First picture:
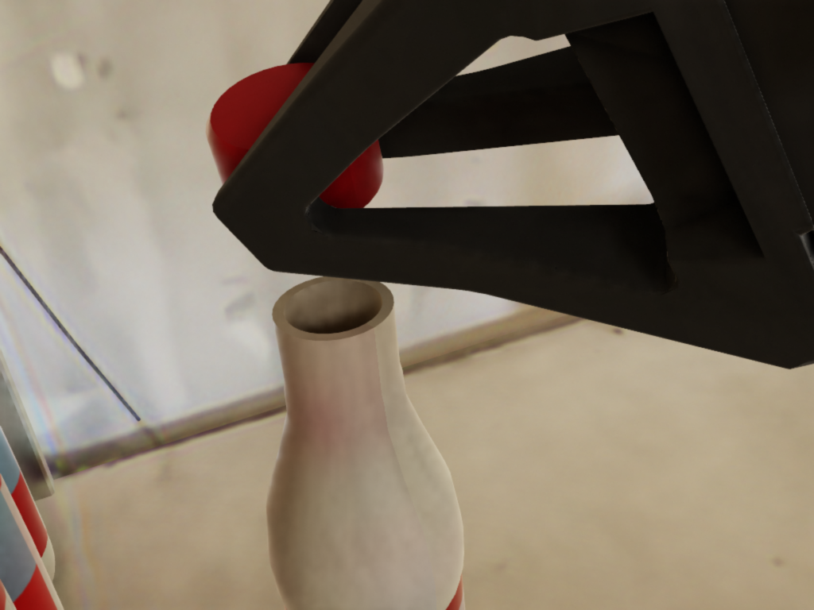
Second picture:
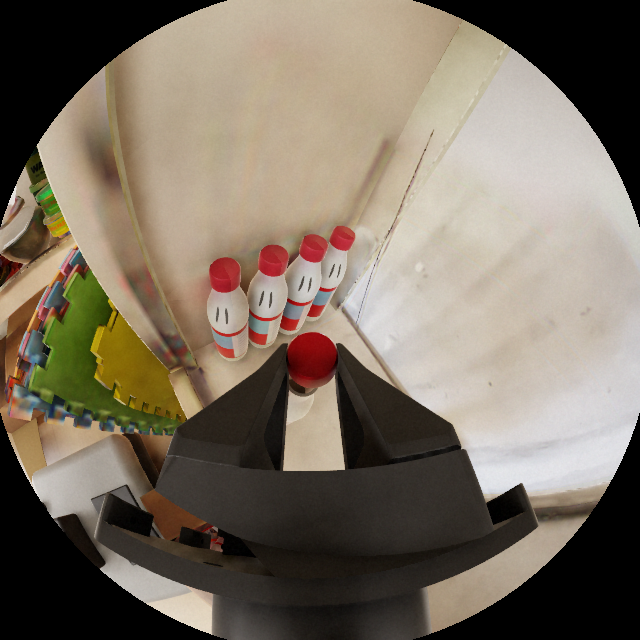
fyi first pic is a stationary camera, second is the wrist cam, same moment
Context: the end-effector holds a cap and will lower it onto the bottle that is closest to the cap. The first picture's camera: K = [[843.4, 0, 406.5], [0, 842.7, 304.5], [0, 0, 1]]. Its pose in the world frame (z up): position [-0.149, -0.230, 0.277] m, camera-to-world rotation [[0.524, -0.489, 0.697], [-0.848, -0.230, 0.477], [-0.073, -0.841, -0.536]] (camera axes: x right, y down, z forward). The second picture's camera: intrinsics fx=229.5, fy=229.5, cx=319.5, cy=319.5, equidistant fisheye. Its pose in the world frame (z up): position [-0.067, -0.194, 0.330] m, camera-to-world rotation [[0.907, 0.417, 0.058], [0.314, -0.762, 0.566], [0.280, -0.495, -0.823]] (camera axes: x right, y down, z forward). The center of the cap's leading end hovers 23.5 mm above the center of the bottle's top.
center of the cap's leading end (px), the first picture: (305, 181)
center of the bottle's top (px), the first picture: (333, 305)
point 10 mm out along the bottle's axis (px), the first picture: (325, 255)
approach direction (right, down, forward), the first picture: [0.07, 0.84, 0.54]
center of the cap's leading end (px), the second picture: (312, 364)
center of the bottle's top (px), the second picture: (302, 379)
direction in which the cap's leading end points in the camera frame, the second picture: [-0.03, 0.52, 0.85]
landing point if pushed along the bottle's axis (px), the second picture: (302, 377)
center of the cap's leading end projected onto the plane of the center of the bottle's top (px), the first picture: (324, 305)
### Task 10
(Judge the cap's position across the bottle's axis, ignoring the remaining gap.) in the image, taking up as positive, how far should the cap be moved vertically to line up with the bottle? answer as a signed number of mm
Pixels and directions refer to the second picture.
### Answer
-1.5 mm
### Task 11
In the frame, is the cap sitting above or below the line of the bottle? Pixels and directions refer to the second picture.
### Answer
Above
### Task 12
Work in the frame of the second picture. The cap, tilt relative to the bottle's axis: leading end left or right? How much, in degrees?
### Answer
right, 15°
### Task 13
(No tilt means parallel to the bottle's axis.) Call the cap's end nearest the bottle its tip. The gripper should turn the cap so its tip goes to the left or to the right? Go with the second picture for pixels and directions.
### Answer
So the tip goes to the left.
